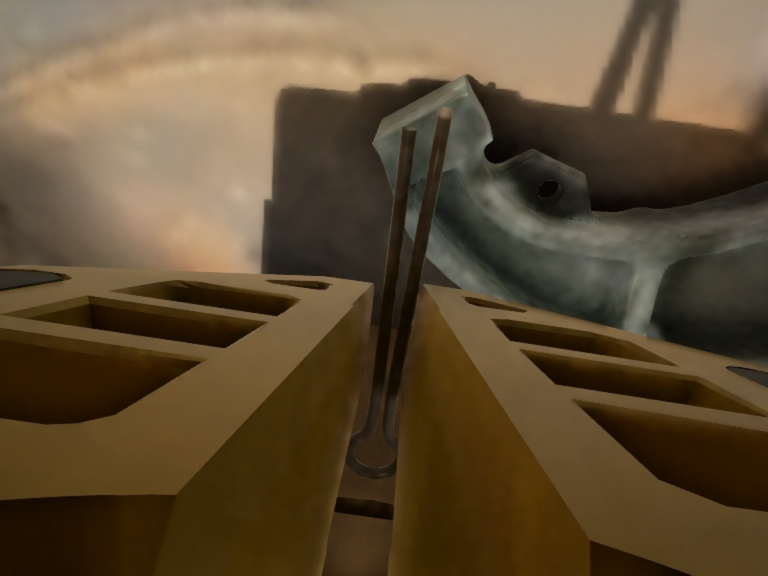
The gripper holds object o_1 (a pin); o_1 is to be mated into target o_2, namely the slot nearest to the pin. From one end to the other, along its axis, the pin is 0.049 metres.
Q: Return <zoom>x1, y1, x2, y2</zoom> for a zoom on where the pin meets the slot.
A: <zoom>160, 166, 570, 576</zoom>
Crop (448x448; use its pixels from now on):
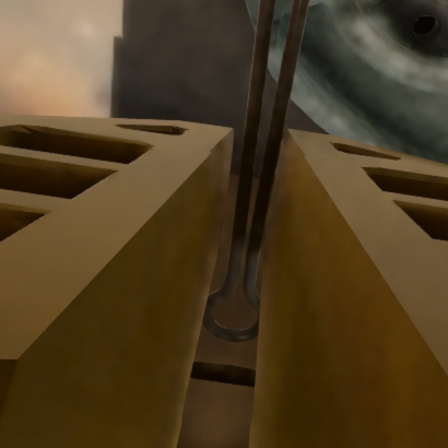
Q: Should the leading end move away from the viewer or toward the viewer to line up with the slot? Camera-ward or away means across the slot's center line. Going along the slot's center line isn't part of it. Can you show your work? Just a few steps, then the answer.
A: Leading end at (230, 340), slot at (223, 373)
Gap along the axis ≈ 8.5 mm
Pushed straight in, it lands at (224, 390)
Its miss has a component of 17.1 px toward the viewer
Scale that way ≈ 6.09 px/mm
Offset = 17.1 / 6.09 = 2.8 mm
=> Away
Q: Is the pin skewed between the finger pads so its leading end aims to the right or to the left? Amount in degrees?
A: 0 degrees
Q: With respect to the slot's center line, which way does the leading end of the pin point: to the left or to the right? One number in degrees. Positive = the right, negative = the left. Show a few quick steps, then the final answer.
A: Leading end at (230, 340)
30 mm back along its center line: (264, 120)
If it were straight, that would be at (260, 119)
The difference has a component of 3.8 px to the right
At about 9.96 px/mm, that's 3.8 / 9.96 = 0.4 mm
Its rear end leans asin(0.4 / 30) = 1° that way, so its leading end points to the left
=> -1
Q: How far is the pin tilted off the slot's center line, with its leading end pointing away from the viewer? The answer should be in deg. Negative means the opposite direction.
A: 0
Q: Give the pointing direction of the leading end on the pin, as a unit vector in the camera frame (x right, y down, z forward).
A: [-0.12, 0.87, 0.47]
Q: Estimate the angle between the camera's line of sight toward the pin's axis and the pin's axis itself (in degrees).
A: 46 degrees
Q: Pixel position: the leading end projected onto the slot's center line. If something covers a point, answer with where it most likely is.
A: (230, 323)
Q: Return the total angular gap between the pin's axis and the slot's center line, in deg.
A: 1 degree
